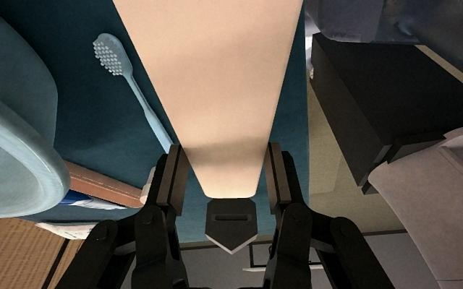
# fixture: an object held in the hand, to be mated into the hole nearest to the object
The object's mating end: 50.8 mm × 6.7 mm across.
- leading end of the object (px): (230, 195)
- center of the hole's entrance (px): (231, 217)
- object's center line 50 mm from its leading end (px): (228, 176)
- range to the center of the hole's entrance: 32.1 cm
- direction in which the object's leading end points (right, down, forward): [0.03, 0.54, 0.84]

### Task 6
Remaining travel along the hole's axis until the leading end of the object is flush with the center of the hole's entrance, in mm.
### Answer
Unclear from this far: about 102 to 135 mm. A closer look would help.
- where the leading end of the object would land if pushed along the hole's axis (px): (232, 224)
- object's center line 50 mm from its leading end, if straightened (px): (228, 172)

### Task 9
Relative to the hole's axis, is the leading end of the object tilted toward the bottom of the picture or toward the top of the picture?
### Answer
up

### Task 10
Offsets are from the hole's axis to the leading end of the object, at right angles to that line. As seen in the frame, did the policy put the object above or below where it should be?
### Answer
Below

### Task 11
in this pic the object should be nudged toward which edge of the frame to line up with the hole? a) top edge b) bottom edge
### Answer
a

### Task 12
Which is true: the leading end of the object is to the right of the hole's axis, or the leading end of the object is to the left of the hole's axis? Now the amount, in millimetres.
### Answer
right, 2.4 mm
